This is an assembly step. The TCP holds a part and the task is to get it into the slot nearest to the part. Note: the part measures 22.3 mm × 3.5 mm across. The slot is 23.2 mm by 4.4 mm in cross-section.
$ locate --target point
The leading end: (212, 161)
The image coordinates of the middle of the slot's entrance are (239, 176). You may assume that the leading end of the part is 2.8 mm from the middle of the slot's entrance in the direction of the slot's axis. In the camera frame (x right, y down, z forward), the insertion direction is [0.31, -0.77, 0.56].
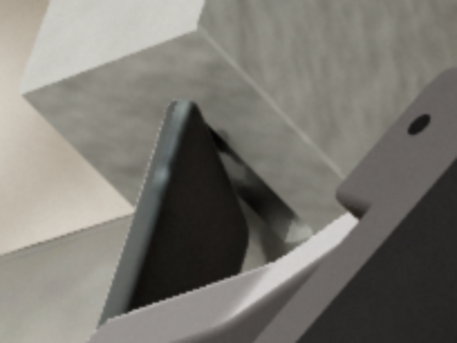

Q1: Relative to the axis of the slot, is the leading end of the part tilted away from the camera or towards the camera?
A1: Away
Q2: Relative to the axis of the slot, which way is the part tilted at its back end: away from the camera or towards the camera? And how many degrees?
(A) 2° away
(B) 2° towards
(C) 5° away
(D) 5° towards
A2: D
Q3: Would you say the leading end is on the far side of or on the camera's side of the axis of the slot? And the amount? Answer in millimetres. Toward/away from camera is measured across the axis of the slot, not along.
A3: Camera's side, 4.5 mm
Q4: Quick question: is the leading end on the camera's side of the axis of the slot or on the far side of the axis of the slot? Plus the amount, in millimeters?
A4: Camera's side, 4.5 mm
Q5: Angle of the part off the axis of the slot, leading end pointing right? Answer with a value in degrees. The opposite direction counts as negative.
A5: -1
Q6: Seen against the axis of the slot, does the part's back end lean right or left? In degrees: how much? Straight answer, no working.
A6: Right, 1°
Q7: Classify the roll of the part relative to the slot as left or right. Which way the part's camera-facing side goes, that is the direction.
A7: Right
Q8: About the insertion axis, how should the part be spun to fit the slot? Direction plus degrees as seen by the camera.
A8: CCW 19°
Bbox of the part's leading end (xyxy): [172, 90, 252, 230]
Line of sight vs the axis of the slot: 51°
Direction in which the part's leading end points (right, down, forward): [0.29, -0.72, 0.63]
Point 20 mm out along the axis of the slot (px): (195, 310)
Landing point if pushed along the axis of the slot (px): (218, 143)
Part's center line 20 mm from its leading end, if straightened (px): (167, 295)
